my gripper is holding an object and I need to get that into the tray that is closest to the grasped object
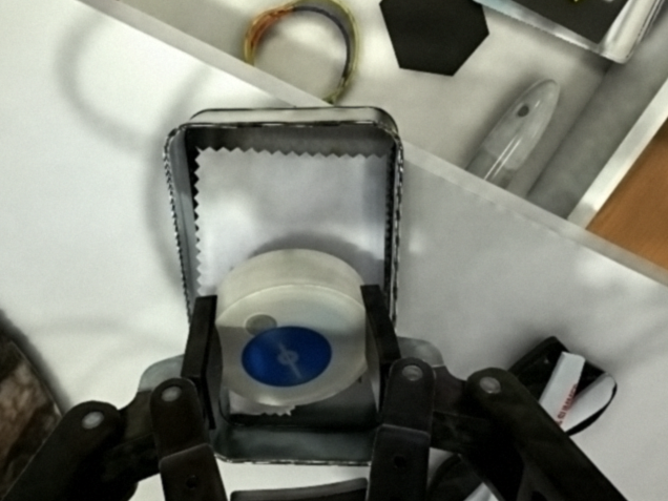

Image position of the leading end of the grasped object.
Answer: [291, 309]

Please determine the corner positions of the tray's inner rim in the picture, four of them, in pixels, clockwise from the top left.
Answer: [162, 127], [401, 125], [386, 465], [211, 460]

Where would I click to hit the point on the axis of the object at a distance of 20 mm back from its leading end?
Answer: [294, 351]

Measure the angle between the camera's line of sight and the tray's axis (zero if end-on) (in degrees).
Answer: 35°

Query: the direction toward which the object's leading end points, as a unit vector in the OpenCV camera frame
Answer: [-0.10, -0.55, 0.83]

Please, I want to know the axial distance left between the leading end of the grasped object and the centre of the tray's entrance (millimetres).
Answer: 6 mm

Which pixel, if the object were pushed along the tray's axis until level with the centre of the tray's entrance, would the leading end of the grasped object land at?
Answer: [292, 300]

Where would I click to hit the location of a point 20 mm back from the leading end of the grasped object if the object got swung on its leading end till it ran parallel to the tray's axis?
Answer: [284, 343]

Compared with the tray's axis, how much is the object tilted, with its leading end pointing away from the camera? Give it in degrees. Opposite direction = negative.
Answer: -8

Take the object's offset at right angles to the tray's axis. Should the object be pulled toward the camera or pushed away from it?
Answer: pushed

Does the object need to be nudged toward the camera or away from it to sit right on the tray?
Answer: Away from it
